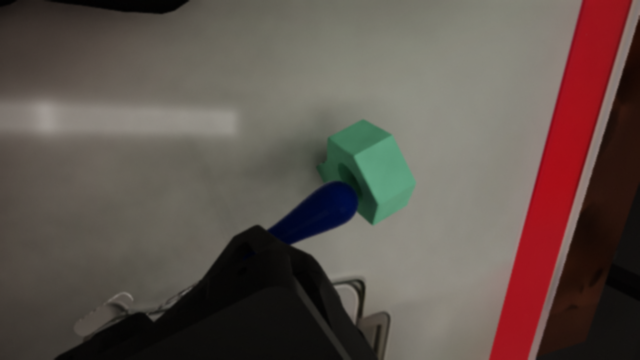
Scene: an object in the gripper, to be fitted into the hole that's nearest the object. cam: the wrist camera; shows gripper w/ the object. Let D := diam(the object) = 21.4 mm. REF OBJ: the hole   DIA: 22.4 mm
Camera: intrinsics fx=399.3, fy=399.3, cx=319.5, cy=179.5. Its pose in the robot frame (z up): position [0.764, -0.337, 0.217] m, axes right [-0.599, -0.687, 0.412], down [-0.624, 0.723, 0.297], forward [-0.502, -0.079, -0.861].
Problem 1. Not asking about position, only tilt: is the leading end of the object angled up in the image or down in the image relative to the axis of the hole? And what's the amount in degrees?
up, 1°

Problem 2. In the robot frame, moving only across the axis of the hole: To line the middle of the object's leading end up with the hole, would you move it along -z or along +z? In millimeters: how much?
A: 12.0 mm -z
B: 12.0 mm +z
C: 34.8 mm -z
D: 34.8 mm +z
A

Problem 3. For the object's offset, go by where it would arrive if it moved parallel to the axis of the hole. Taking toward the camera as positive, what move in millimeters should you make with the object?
-11.0 mm

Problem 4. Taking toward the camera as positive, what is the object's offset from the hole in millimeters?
11.0 mm

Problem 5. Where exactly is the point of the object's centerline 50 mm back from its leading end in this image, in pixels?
(265, 245)

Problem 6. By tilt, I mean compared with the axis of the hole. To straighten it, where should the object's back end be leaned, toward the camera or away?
It should be leaned toward the camera.

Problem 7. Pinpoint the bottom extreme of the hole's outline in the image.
(361, 201)

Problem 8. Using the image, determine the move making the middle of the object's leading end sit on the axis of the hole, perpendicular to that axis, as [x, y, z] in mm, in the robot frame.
[-1.3, 0.5, -12.0]

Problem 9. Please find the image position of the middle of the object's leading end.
(355, 191)

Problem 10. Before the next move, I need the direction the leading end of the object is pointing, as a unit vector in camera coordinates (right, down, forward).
[0.86, -0.51, 0.03]

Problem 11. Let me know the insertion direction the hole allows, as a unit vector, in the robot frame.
[-0.34, -0.94, 0.00]

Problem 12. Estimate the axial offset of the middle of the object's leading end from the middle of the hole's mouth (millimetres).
3.3 mm

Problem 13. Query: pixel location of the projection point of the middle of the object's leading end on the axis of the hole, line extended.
(344, 185)

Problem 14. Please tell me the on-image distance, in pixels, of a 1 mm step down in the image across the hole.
2.0

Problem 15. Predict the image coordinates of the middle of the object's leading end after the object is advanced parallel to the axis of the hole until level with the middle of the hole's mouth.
(361, 187)
